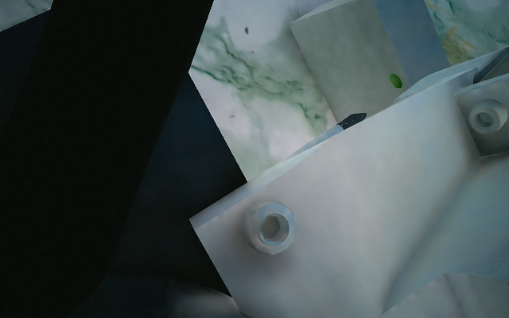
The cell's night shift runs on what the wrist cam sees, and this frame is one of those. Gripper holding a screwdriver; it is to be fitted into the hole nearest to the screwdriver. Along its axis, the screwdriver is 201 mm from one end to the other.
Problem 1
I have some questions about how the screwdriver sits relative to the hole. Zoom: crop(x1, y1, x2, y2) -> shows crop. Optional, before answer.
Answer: crop(320, 40, 460, 180)
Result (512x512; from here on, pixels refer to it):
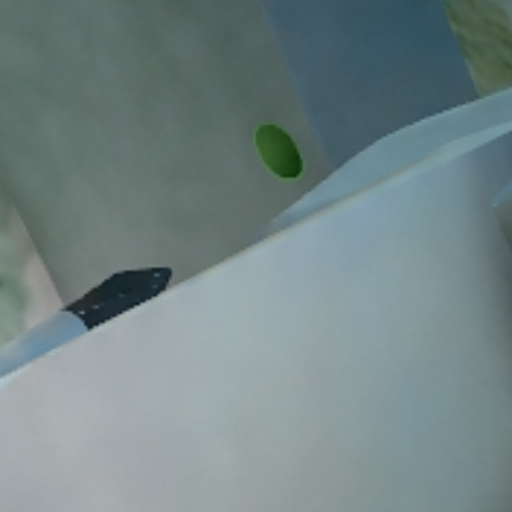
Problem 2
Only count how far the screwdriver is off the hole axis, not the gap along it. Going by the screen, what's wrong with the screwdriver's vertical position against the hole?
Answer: It's low
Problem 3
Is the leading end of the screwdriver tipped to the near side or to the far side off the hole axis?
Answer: far side
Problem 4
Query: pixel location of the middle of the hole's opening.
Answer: (278, 152)
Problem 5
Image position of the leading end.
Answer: (169, 271)
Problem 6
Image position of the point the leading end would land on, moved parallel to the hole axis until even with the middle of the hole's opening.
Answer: (302, 180)
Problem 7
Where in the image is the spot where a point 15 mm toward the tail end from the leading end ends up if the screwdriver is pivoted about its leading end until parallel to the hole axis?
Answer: (62, 343)
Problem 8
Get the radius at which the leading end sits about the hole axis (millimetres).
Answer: 4.1 mm
